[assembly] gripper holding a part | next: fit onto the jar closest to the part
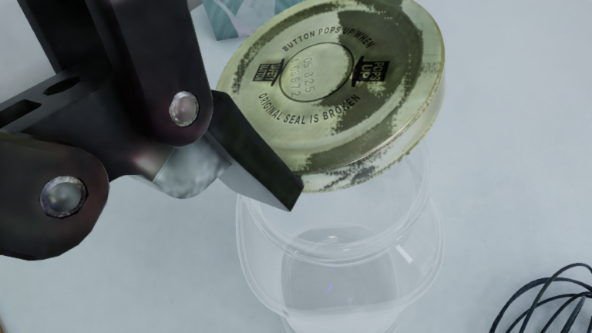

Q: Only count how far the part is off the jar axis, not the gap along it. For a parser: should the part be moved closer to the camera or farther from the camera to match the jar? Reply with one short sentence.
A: It should be moved closer to the camera.
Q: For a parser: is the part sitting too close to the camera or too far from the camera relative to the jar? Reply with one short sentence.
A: It is too far from the camera.
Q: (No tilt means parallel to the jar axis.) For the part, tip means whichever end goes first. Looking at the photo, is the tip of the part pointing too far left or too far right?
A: It's pointing too far right.
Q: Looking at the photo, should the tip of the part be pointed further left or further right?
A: It should be pointed further left.
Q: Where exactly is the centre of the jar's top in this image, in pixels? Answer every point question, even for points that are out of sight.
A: (331, 158)
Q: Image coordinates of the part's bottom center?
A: (326, 94)
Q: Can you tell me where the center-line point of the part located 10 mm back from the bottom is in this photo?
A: (316, 70)
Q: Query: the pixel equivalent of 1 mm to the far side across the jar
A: 2.7
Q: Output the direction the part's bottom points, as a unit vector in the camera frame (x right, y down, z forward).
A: [0.36, 0.49, 0.80]
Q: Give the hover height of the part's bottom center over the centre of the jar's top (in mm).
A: 15.3 mm
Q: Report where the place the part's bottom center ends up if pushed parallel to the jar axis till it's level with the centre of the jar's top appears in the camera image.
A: (328, 125)
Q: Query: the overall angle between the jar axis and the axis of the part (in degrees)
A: 14.5°
